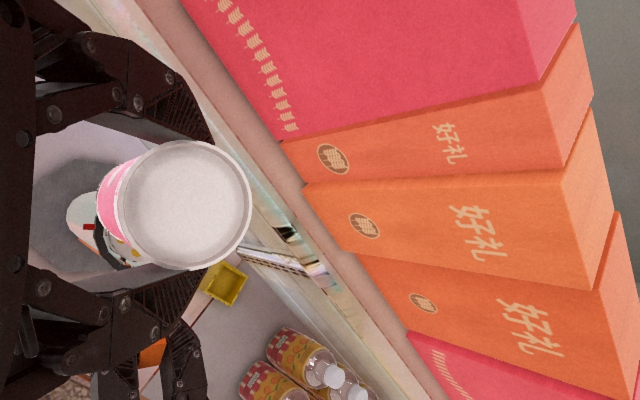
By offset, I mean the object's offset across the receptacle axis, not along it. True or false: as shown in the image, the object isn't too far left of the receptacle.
False

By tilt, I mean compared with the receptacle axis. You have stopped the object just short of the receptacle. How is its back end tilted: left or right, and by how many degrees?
Left, 3°

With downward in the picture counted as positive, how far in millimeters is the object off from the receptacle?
-22.8 mm
